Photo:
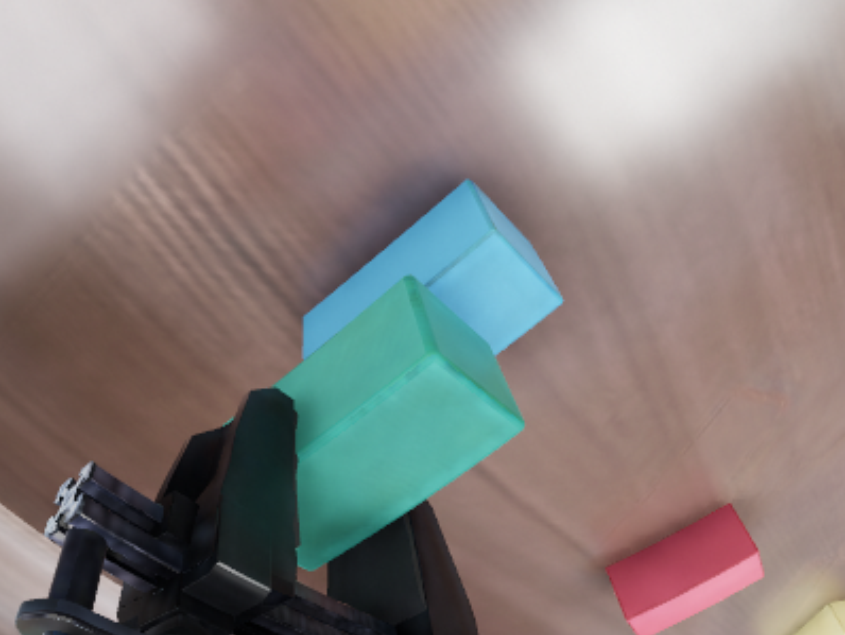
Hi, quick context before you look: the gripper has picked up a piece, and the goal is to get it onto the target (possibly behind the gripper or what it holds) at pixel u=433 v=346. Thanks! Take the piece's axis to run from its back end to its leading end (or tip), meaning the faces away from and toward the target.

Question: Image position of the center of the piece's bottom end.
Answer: (351, 390)
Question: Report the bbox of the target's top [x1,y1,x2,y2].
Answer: [298, 227, 567, 441]
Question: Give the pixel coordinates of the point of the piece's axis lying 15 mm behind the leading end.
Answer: (357, 434)
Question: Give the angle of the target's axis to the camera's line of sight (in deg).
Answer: 39
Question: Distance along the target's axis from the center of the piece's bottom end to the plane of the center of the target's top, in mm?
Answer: 8.6 mm
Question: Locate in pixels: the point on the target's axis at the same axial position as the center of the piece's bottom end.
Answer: (439, 368)
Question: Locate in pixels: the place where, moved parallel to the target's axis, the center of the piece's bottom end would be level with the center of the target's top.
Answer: (349, 366)
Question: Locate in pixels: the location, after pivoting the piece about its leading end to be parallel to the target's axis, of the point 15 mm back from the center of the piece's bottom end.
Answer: (355, 436)
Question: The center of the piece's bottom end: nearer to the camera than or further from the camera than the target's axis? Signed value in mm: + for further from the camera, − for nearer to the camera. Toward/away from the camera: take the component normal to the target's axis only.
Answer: +2.2
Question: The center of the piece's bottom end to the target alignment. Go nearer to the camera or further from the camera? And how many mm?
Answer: 2.2 mm nearer
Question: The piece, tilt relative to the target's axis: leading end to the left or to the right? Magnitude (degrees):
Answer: 2 degrees left
